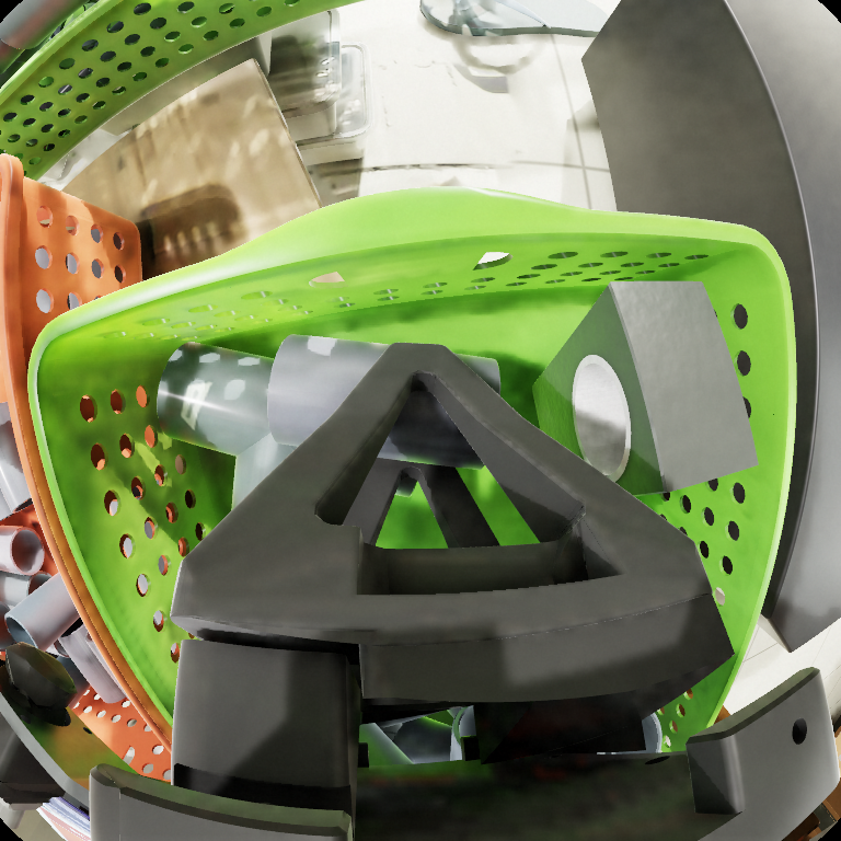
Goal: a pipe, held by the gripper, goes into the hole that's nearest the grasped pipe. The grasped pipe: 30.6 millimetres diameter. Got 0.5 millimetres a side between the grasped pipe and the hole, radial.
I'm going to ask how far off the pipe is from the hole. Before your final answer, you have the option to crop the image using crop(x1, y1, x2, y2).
crop(280, 70, 770, 560)
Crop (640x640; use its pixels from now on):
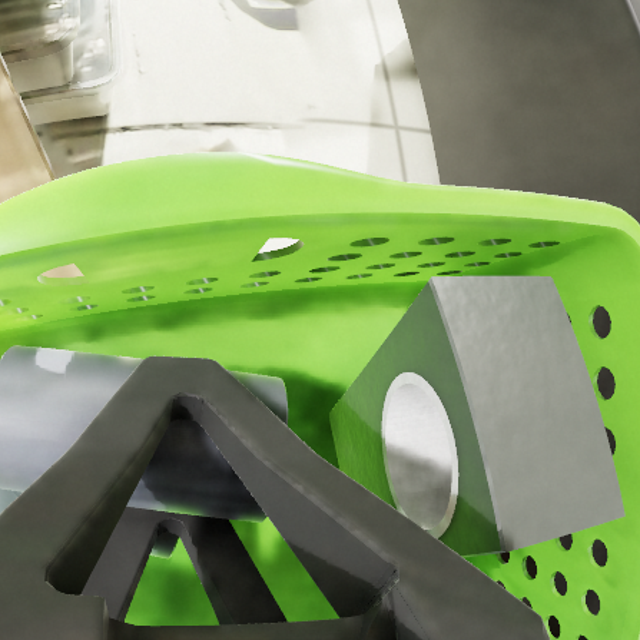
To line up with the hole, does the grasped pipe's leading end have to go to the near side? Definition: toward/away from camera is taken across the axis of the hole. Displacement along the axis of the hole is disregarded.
yes
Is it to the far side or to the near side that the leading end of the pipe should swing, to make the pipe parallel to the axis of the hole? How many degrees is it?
near side, 2 degrees
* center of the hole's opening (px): [415, 457]
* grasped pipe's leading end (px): [269, 450]
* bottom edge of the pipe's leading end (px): [260, 522]
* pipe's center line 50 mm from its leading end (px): [34, 420]
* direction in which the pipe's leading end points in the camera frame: [0.99, 0.13, 0.03]
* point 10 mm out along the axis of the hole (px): [373, 463]
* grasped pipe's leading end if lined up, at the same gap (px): [277, 478]
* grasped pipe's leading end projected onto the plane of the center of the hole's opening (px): [402, 431]
